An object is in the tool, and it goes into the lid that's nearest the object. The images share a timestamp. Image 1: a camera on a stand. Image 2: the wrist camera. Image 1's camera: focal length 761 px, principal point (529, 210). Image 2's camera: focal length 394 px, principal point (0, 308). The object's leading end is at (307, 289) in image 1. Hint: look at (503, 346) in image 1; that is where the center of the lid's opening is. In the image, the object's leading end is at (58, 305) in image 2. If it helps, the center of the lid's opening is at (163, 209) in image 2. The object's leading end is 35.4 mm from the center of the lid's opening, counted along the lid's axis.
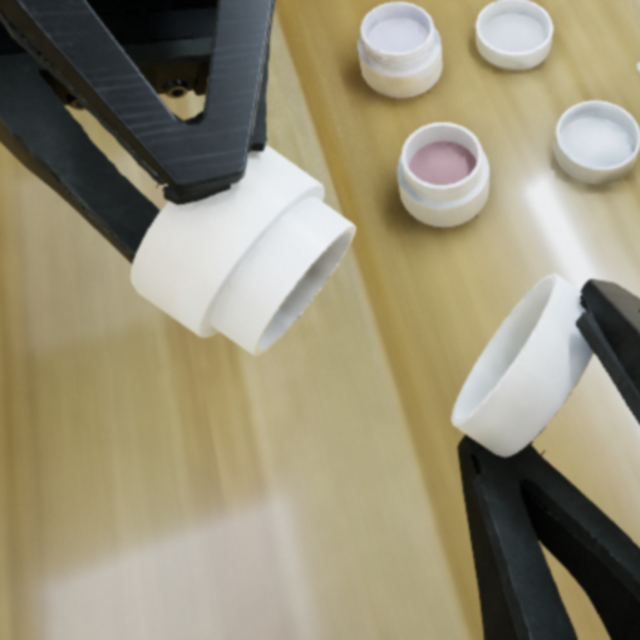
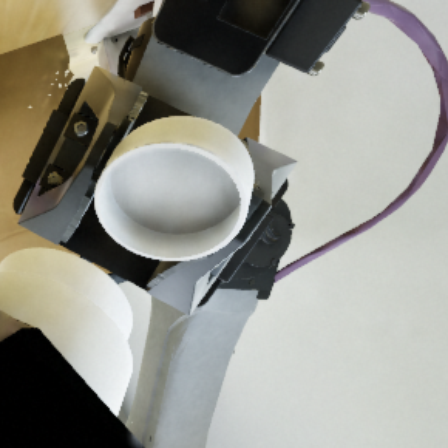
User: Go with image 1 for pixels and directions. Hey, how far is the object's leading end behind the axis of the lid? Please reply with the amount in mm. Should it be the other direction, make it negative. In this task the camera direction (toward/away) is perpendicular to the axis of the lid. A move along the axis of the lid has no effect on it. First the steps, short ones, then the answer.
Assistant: Image 1: leading end at (307, 289), lid at (503, 346)
Image 2: leading end at (58, 305), lid at (163, 209)
Let g be the gap along the axis, d the offset away from image 1's camera, and s the offset downward in image 1
s ≈ 11.8 mm
In image 1 it looks 35.2 mm out along the axis: 0.98 g + 0.18 d - 0.01 s = 35.2
In image 2 it looks 22.7 mm out along the axis: 0.63 g - 0.75 d + 0.18 s = 22.7
Solving: g = 35.6 mm, d = 2.5 mm
Final answer: 2.5
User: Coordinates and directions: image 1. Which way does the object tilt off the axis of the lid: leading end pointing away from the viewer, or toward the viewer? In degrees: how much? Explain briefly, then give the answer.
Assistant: If it were straight, the object would be seen about 94° from end-on
It's seen about 98° from end-on
Its back end leans 98 - 94 = 4° away from the viewer, so its leading end points toward the viewer
Final answer: Toward, 4 degrees
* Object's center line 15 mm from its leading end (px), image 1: (239, 241)
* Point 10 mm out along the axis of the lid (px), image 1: (459, 315)
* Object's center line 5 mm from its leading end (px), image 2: (49, 323)
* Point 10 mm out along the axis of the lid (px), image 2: (152, 237)
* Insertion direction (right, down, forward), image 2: [0.44, -0.75, 0.49]
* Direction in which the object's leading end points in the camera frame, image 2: [0.45, -0.70, 0.55]
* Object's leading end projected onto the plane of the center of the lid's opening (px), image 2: (113, 196)
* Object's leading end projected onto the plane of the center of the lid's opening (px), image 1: (465, 398)
